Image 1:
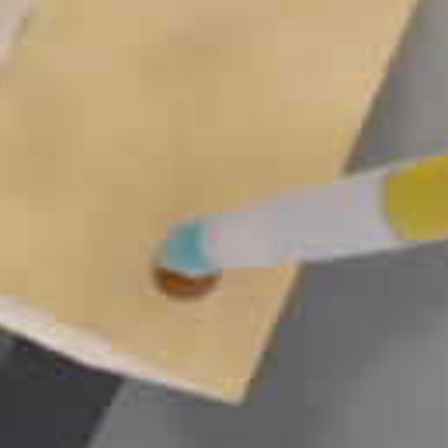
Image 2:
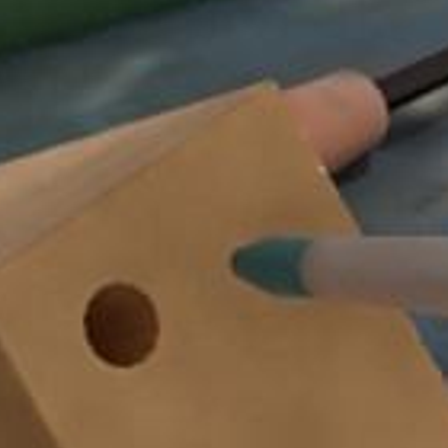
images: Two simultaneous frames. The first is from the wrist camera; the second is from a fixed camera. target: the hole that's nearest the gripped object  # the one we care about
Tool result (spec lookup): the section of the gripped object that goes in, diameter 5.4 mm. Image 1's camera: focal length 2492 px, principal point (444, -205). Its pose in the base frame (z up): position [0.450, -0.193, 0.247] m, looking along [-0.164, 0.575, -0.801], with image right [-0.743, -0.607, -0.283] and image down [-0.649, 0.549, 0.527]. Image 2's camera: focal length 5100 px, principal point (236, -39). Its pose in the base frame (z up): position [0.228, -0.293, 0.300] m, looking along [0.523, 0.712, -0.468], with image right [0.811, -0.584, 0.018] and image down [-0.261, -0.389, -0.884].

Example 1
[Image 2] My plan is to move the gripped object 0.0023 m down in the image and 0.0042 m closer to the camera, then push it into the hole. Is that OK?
Not yet. Tilt the gripped object's tail end 9° up in the image and 2° farther from the camera, pivoting on its leading end. Then make that move, and push it straight in.
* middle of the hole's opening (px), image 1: (187, 264)
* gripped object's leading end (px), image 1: (165, 252)
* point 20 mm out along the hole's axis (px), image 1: (251, 268)
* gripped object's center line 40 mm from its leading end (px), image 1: (389, 207)
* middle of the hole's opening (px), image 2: (121, 325)
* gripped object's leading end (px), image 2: (240, 262)
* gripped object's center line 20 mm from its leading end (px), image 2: (386, 272)
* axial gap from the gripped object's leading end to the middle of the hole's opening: 0.0113 m
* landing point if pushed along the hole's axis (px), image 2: (162, 282)
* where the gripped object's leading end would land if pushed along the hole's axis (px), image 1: (133, 250)
